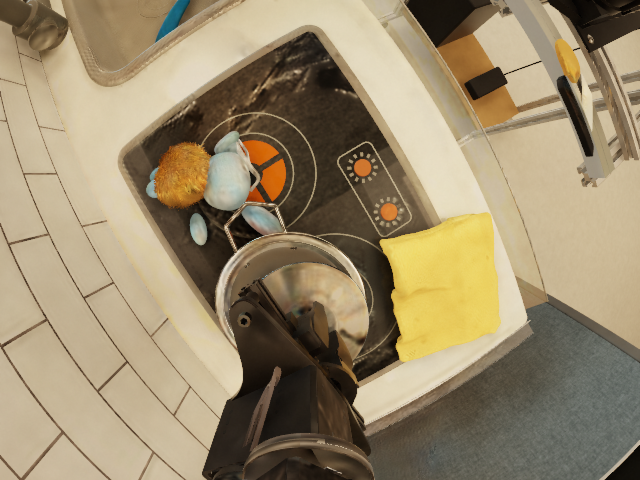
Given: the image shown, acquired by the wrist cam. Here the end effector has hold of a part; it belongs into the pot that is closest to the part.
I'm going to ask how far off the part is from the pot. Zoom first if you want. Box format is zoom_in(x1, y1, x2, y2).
zoom_in(180, 130, 490, 440)
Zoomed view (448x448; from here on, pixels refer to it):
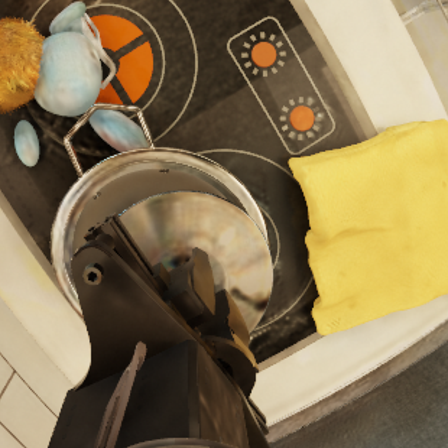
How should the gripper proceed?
Swing the part's back end 11° to the left and 7° away from the viewer, pivoting on its leading end. Shift the part 11.4 mm to the left and 5.1 mm toward the viewer. Then guide it straight in.
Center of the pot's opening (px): (158, 259)
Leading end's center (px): (183, 285)
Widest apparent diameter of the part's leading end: 189 px
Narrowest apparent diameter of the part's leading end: 175 px
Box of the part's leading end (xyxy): [85, 190, 272, 368]
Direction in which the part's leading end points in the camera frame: [-0.23, -0.06, 0.97]
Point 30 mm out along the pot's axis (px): (155, 287)
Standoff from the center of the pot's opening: 15.2 mm
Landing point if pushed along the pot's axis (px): (183, 271)
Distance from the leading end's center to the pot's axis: 12.5 mm
